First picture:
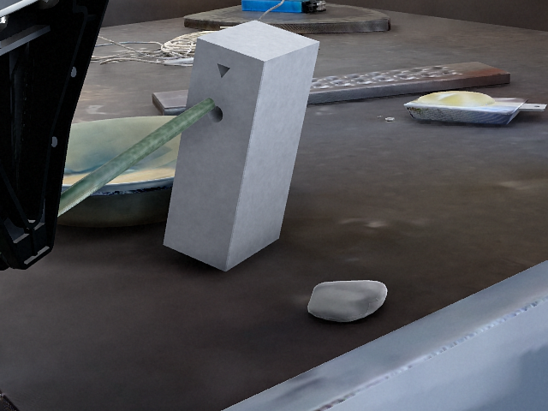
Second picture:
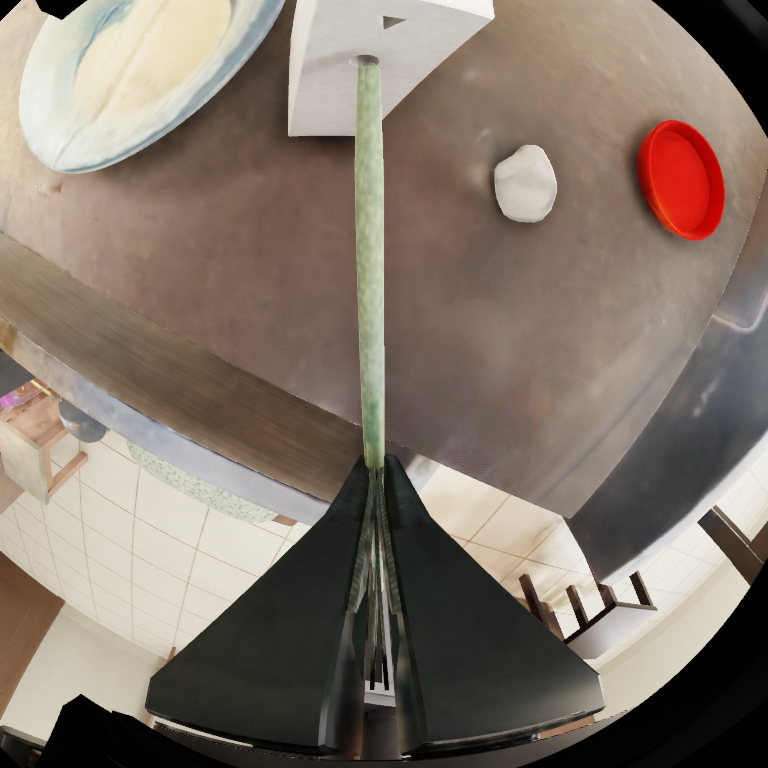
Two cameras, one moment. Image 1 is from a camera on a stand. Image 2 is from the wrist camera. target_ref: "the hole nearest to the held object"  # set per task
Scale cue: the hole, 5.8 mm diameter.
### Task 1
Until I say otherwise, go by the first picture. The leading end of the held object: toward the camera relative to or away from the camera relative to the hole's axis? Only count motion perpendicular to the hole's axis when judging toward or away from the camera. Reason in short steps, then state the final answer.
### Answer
The first picture: leading end at [211, 102], hole at [215, 114]
The second picture: leading end at [368, 63], hole at [364, 61]
Let g be the gap along the axis, d the offset away from the first picture's camera, and s the offset downward in the first picture
s ≈ -4.0 mm
In the first picture it looks -0.3 mm out along the axis: 0.56 g + 0.83 d + 0.01 s = -0.3
In the second picture it looks 0.5 mm out along the axis: 0.88 g + 0.18 d + 0.45 s = 0.5
Solving: g = 3.1 mm, d = -2.4 mm
Answer: Toward

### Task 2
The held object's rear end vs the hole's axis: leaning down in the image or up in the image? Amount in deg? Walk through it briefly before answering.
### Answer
Leading end at [211, 102]
50 mm back along its center line: [123, 161]
If it were straight, that would be at [121, 137]
The difference has a component of 23.3 px down in the image
At about 3.43 px/mm, that's 23.3 / 3.43 = 6.8 mm
Its rear end leans asin(6.8 / 50) = 8° that way, so its leading end points up in the image
Answer: Down, 8 degrees

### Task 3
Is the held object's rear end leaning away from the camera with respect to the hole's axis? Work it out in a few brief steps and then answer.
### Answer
If it were straight, the held object would be seen about 34° from end-on
It's seen about 38° from end-on
Its rear end leans 38 - 34 = 4° away from the camera, so its leading end points toward the camera
Answer: Yes
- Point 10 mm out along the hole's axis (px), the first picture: [199, 120]
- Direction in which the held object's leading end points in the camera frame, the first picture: [0.48, -0.41, 0.78]
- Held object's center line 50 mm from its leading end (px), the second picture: [371, 315]
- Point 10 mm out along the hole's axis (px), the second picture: [364, 103]
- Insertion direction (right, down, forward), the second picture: [-0.02, -0.93, -0.37]
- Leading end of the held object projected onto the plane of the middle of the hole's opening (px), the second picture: [368, 50]
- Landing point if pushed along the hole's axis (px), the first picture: [216, 100]

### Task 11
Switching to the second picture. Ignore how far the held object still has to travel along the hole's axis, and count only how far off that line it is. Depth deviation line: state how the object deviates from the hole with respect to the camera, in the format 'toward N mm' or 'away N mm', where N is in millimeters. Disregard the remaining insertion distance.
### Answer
toward 4.6 mm

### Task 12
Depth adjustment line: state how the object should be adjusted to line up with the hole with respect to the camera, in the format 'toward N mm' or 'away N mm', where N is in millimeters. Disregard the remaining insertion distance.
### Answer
away 4.6 mm

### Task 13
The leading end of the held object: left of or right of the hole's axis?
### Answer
Right

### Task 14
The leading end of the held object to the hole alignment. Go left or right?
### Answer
Left
